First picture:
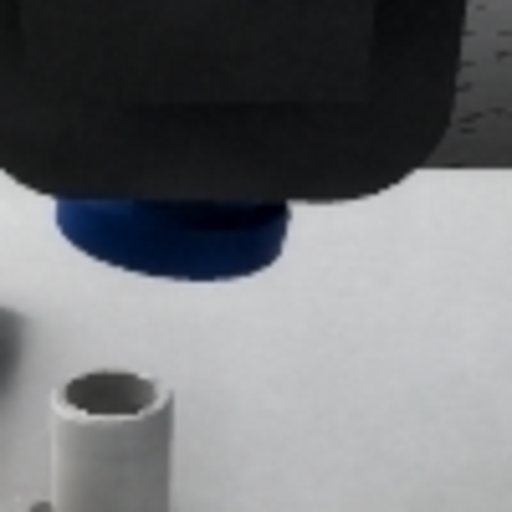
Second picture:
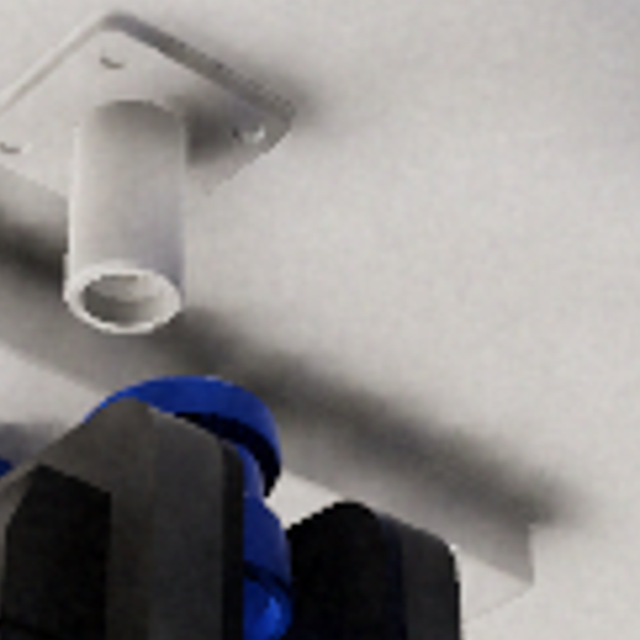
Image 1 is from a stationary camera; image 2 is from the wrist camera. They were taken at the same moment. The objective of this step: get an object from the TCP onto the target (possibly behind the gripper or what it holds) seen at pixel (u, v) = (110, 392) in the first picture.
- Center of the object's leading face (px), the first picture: [164, 236]
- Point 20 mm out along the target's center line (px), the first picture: [107, 112]
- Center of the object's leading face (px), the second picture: [175, 439]
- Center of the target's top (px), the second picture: [124, 300]
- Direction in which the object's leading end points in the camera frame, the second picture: [-0.08, -0.82, 0.57]
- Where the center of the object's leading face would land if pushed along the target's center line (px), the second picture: [177, 286]
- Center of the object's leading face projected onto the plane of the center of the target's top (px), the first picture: [162, 409]
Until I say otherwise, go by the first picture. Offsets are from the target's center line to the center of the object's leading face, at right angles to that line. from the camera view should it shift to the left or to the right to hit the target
to the left
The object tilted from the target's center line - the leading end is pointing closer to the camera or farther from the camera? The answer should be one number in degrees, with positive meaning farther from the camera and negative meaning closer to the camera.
+1.2
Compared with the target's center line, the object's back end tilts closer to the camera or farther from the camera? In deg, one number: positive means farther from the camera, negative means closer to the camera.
-1.2
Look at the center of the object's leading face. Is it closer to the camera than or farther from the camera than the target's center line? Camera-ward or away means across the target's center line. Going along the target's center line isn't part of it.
Closer
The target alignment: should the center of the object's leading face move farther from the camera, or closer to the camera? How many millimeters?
Farther, 2.2 mm
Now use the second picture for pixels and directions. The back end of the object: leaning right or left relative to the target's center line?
Right
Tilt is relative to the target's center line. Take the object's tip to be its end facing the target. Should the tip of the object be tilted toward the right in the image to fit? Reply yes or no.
yes
